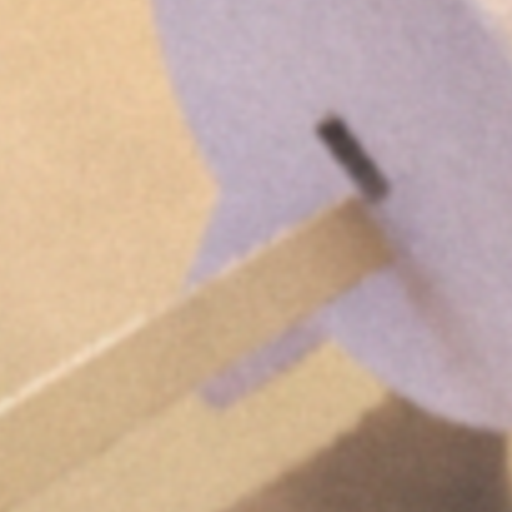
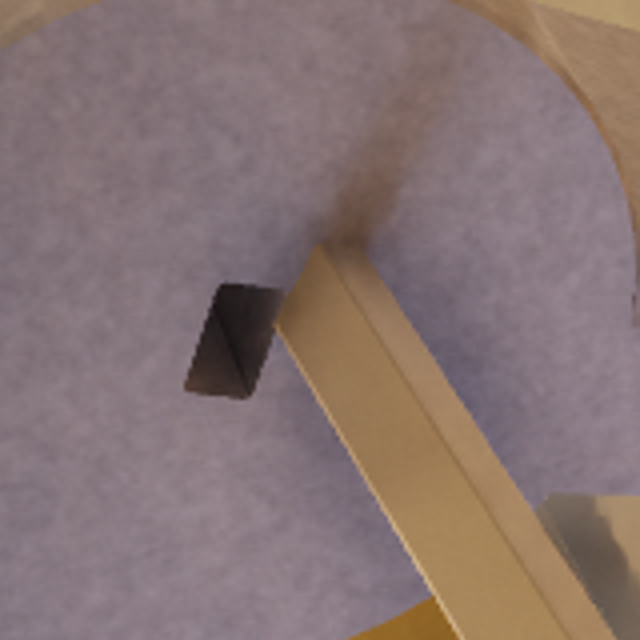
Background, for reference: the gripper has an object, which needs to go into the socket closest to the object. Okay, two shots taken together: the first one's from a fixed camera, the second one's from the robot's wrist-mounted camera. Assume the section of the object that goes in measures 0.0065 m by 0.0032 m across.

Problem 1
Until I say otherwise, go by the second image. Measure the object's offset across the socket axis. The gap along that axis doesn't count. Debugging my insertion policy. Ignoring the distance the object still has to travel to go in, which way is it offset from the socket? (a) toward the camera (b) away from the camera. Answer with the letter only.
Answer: a
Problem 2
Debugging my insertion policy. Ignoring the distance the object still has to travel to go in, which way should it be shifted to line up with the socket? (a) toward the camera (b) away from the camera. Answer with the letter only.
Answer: b
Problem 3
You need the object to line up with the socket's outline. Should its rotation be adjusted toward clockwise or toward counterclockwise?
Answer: It should be adjusted toward counterclockwise.
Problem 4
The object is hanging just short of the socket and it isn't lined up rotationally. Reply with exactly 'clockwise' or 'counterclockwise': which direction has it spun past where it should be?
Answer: clockwise
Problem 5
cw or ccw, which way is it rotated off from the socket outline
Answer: cw
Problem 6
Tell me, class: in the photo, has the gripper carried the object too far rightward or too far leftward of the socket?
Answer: It has carried it too far rightward.
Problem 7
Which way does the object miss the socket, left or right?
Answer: right
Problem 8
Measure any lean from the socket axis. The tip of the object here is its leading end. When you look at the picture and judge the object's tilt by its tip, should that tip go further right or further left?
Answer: The tip should go further right.
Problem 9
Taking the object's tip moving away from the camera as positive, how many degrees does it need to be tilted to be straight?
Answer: 2°
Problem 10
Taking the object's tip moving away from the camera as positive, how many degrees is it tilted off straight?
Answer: -2°
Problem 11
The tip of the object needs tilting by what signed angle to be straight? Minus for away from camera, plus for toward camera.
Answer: -2°
